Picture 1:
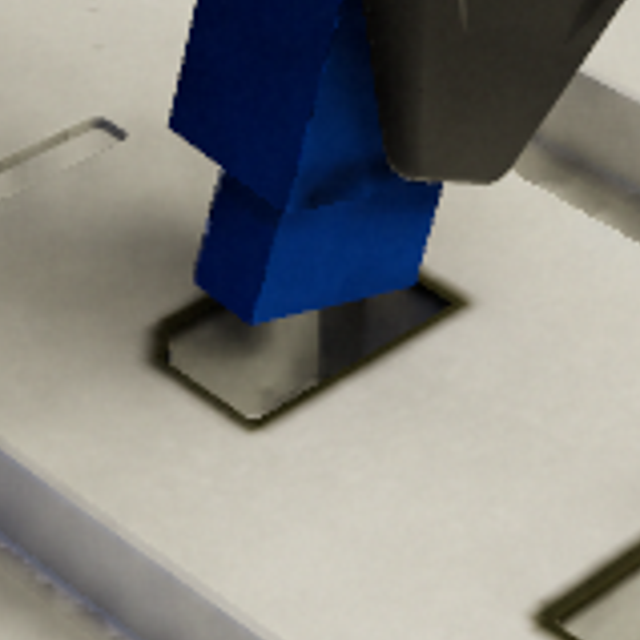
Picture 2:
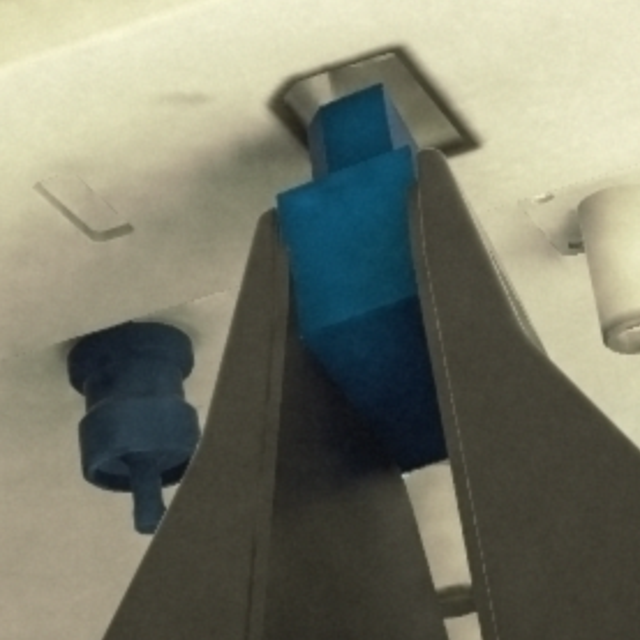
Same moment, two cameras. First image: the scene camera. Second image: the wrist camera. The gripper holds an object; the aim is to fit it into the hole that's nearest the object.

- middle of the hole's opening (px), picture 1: (299, 323)
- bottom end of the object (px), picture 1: (296, 278)
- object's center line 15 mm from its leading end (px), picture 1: (351, 85)
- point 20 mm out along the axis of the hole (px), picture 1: (304, 79)
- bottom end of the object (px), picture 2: (374, 157)
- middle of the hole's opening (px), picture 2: (371, 119)
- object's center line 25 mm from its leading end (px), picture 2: (412, 375)
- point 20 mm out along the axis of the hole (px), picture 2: (408, 320)
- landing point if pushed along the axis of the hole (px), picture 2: (368, 121)
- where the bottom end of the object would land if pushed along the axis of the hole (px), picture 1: (296, 321)
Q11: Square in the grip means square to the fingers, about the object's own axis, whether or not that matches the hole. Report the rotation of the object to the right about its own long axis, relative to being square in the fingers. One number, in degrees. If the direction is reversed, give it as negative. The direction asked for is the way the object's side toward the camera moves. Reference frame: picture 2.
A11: 1.6
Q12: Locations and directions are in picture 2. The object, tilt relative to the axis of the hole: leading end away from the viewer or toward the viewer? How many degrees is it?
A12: away, 15.4 degrees
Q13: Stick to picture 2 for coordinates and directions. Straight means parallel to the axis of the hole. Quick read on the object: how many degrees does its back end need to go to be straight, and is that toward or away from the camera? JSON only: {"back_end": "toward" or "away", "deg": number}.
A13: {"back_end": "away", "deg": 15.4}
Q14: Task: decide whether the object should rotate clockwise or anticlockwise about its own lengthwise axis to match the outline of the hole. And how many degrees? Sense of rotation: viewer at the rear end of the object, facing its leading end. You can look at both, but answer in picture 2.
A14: anticlockwise, 1.1 degrees
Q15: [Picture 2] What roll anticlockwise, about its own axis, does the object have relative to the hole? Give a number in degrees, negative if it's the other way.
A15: -1.1
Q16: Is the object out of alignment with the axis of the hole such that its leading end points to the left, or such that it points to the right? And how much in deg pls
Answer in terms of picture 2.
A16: right, 0.4 degrees
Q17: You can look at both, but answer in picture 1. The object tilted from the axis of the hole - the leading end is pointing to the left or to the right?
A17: left
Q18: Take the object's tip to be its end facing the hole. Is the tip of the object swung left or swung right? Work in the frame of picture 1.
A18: It's swung left.
